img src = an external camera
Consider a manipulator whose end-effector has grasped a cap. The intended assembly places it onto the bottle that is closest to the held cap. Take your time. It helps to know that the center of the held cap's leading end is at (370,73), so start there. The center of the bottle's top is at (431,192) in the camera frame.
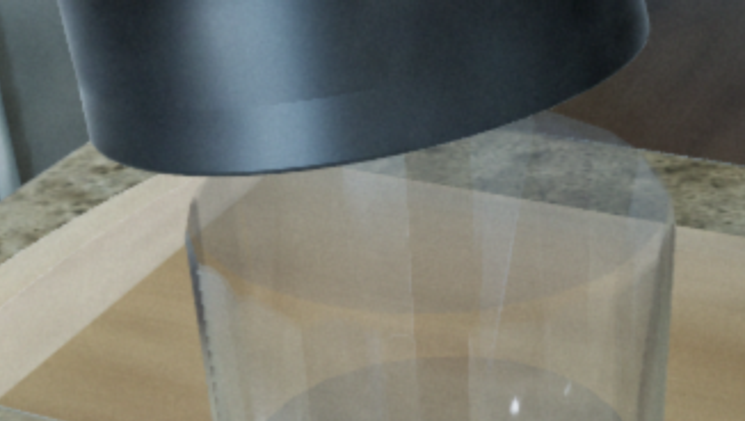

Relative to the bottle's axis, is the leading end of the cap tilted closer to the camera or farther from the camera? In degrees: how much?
7 degrees closer
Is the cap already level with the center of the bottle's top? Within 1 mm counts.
no
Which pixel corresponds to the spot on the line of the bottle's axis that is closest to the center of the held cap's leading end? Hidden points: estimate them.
(426,67)
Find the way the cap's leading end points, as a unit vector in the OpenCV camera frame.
[0.16, 0.84, 0.51]
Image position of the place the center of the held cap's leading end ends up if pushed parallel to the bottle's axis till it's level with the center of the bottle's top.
(378,199)
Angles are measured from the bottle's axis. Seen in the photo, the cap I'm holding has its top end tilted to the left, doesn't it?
Yes
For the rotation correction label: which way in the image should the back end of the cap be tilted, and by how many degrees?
Right, 9°
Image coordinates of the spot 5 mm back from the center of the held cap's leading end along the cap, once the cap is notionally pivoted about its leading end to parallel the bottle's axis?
(366,15)
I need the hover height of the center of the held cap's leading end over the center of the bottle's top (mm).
11.7
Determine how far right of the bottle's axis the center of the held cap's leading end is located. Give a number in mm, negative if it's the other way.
-4.8
